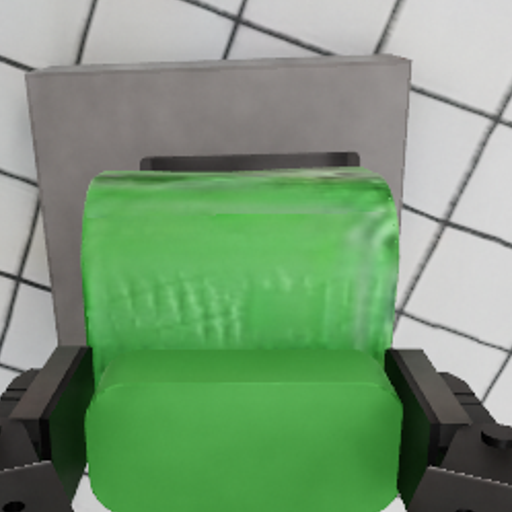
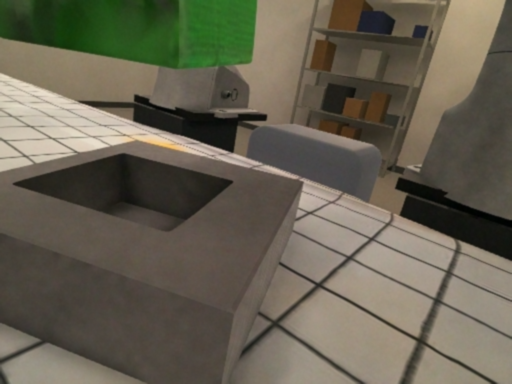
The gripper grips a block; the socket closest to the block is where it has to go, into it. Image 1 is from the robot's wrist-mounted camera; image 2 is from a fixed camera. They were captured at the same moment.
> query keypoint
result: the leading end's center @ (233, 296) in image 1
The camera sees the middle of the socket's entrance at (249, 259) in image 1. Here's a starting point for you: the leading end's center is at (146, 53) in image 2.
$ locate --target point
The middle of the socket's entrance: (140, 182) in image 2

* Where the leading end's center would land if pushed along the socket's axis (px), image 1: (235, 235)
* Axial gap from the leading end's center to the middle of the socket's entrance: 55 mm
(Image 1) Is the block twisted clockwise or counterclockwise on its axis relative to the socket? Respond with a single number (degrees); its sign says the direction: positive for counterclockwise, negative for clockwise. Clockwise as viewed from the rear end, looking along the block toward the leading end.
-1
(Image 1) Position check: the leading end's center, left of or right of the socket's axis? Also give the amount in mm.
Left, 5 mm
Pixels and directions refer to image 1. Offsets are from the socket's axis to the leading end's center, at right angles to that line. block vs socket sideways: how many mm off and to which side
5 mm, left
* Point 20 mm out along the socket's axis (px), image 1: (250, 280)
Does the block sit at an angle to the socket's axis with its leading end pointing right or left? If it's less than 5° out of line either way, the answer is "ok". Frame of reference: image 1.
ok
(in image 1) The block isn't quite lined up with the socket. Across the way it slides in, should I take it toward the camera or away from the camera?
away
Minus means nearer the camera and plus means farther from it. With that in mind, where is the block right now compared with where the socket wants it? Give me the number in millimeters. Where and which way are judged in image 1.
-8 mm
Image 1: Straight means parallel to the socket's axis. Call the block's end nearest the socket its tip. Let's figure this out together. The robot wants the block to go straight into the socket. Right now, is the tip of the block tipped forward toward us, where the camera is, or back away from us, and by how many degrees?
Back away from us, 5 degrees.
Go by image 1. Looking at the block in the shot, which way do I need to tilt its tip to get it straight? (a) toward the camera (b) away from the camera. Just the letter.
a
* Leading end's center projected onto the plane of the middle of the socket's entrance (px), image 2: (139, 189)
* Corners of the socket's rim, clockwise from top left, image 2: (8, 183), (123, 152), (235, 181), (170, 233)
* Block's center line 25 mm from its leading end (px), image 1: (234, 326)
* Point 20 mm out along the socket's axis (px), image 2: (143, 139)
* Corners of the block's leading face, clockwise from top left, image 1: (99, 170), (368, 166), (355, 411), (113, 411)
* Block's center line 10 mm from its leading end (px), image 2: (146, 23)
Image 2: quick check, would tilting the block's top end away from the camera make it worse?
no
